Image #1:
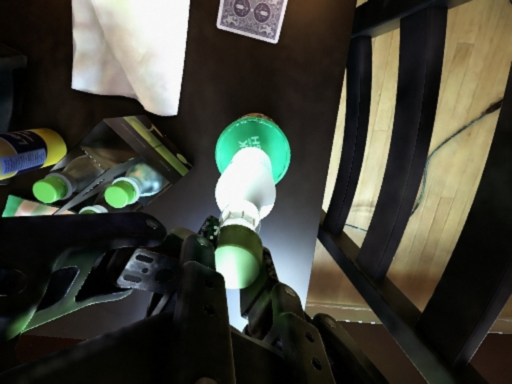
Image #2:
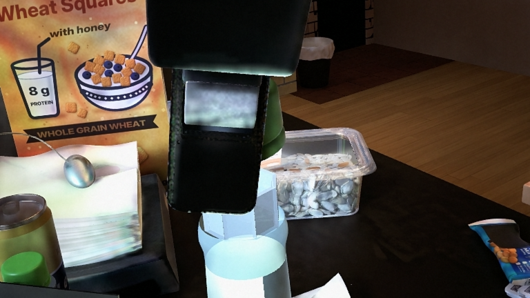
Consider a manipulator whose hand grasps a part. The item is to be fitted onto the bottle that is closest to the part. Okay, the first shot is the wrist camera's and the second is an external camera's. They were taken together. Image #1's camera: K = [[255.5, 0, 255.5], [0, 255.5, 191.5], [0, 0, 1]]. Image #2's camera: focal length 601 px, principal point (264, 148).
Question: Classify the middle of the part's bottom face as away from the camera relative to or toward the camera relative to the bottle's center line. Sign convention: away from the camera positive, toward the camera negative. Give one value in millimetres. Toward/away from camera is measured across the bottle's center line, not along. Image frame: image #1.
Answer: 0.1
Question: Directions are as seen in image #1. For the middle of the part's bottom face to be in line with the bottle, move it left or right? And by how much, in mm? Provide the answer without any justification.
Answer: Left, 0.5 mm
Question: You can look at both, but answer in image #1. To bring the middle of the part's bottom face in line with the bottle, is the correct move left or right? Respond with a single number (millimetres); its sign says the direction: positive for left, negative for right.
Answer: 0.5
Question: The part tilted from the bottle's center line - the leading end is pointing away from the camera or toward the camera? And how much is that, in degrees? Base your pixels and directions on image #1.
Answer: Toward, 5 degrees
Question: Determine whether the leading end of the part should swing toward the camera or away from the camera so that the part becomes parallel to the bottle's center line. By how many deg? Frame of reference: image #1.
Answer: Away, 5 degrees
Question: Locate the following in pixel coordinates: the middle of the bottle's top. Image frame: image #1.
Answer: (237, 235)
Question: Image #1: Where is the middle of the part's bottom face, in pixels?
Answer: (236, 246)
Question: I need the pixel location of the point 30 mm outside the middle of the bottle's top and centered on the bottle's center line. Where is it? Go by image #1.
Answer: (230, 269)
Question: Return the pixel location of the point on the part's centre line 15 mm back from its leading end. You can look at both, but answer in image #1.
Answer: (232, 266)
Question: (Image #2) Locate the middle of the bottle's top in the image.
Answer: (238, 182)
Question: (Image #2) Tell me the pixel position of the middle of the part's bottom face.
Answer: (235, 146)
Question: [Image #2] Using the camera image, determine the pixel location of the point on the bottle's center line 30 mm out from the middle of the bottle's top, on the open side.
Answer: (228, 78)
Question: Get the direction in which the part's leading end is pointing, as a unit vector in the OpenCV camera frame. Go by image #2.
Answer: [0.15, 0.89, 0.42]
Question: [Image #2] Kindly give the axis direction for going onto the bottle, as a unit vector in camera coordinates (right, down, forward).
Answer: [0.07, 0.92, 0.39]
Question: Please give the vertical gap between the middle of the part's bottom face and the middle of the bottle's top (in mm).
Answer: 11.2 mm
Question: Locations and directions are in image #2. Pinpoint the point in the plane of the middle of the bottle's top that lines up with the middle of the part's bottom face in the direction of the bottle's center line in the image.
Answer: (239, 183)
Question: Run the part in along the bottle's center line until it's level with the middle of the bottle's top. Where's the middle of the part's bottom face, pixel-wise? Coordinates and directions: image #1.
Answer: (238, 236)
